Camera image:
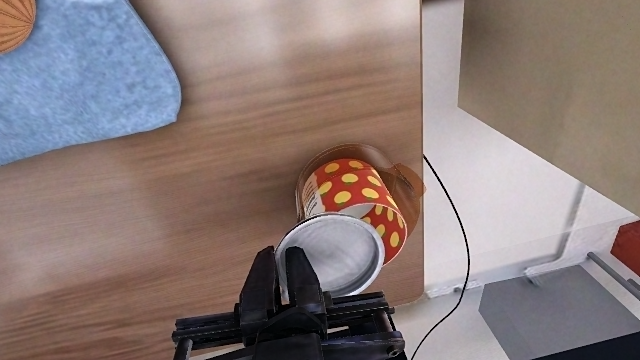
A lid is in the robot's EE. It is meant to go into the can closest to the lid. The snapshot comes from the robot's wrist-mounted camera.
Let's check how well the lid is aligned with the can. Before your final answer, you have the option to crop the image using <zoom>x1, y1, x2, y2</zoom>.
<zoom>150, 80, 430, 360</zoom>
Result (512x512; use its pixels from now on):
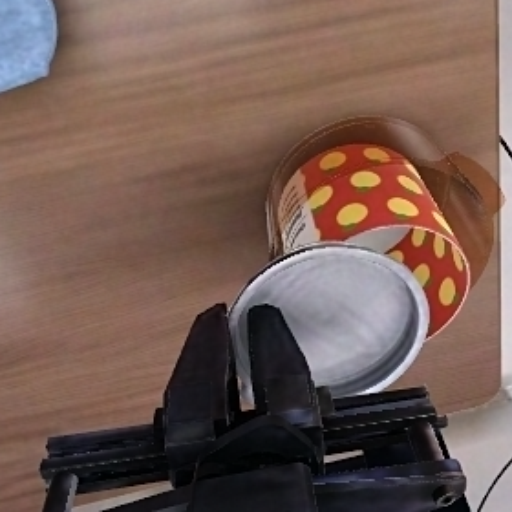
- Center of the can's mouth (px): (384, 296)
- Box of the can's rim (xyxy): [298, 226, 468, 356]
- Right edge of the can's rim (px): (467, 271)
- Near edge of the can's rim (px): (367, 231)
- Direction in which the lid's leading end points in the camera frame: [-0.15, -0.46, 0.87]
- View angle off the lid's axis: 41.6°
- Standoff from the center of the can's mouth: 5.2 mm
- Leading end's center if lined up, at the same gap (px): (388, 307)
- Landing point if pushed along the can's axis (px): (321, 303)
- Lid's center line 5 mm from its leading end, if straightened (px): (327, 325)
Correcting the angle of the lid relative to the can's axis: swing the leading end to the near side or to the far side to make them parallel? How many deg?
4.6° to the near side
